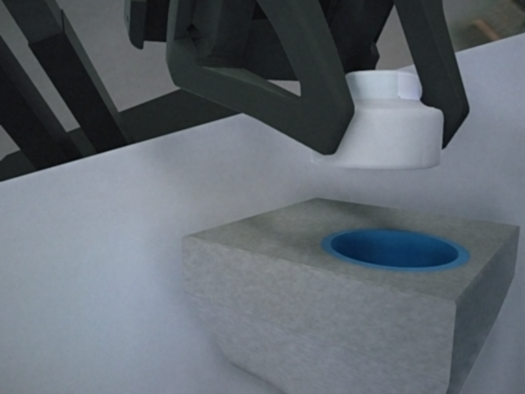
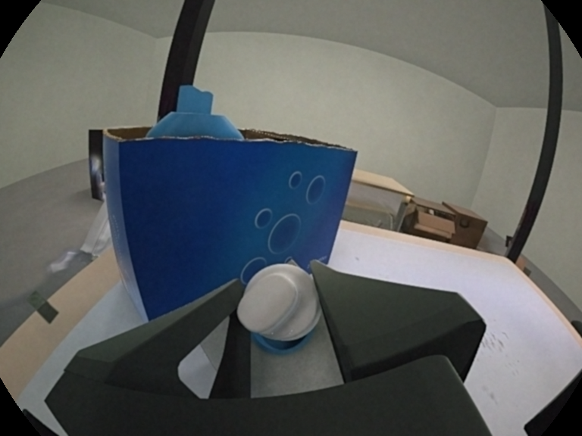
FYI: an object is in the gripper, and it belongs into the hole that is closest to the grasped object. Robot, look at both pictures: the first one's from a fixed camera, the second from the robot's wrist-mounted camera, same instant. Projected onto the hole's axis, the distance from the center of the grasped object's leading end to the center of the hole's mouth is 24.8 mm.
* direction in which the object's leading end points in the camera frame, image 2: [0.19, 0.52, 0.83]
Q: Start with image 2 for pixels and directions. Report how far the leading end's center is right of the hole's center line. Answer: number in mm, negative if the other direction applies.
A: 9.1
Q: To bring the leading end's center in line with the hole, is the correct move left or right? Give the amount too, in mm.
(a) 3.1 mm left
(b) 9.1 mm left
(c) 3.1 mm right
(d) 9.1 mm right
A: b
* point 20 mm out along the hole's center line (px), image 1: (396, 178)
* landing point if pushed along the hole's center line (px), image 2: (295, 313)
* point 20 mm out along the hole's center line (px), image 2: (270, 314)
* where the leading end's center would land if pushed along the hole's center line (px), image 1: (369, 252)
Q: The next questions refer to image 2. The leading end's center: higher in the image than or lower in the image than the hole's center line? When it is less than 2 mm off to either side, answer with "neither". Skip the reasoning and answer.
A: higher
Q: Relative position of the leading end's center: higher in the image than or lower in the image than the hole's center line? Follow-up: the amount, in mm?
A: higher, 3.4 mm
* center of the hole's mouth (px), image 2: (279, 319)
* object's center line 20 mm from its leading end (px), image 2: (275, 297)
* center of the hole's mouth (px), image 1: (392, 246)
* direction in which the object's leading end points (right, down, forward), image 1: [0.00, 0.99, 0.16]
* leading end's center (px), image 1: (373, 163)
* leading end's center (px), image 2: (286, 305)
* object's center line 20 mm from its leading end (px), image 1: (376, 87)
